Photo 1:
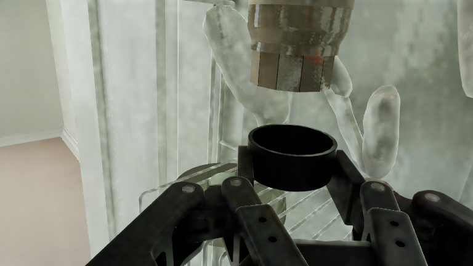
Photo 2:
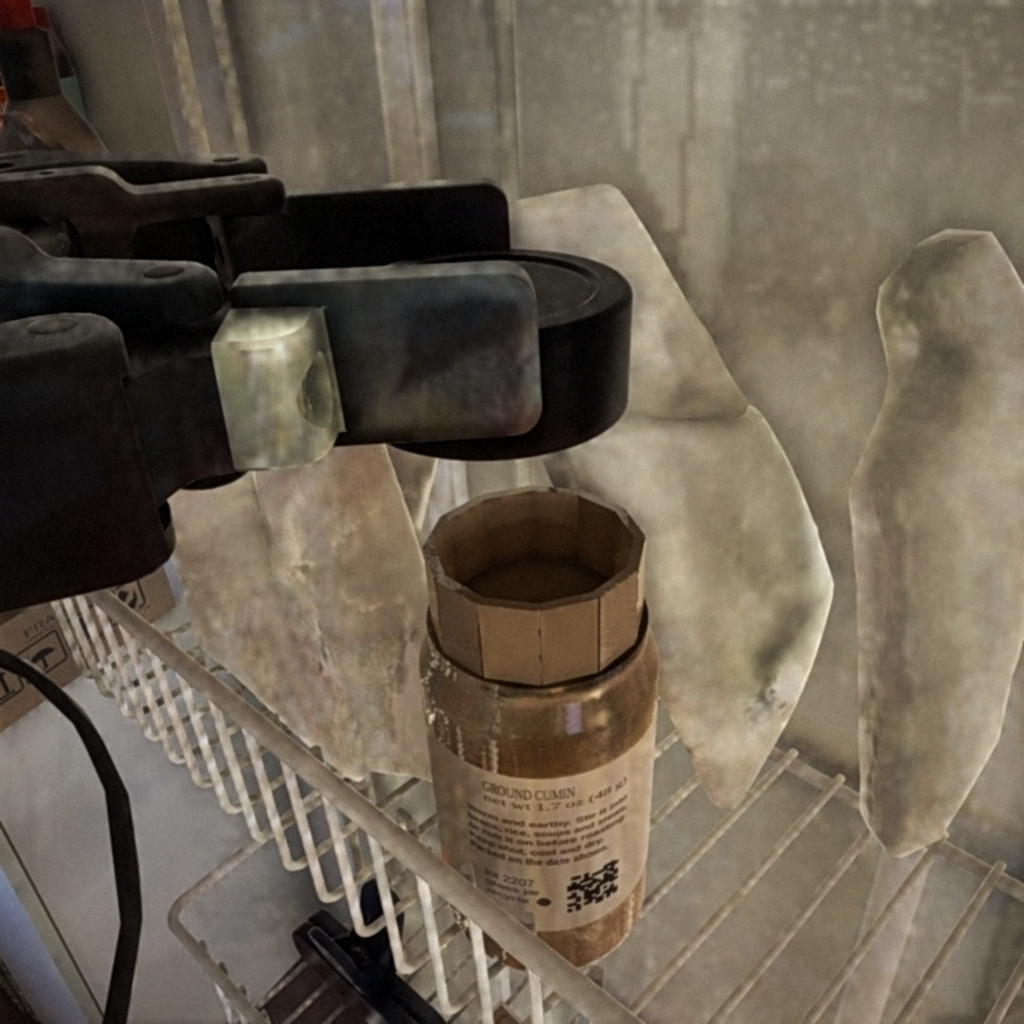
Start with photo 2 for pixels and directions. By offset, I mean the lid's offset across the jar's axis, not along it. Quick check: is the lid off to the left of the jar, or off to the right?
It's off to the left.

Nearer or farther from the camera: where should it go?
nearer

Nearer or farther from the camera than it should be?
farther

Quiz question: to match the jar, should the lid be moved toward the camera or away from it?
Toward it
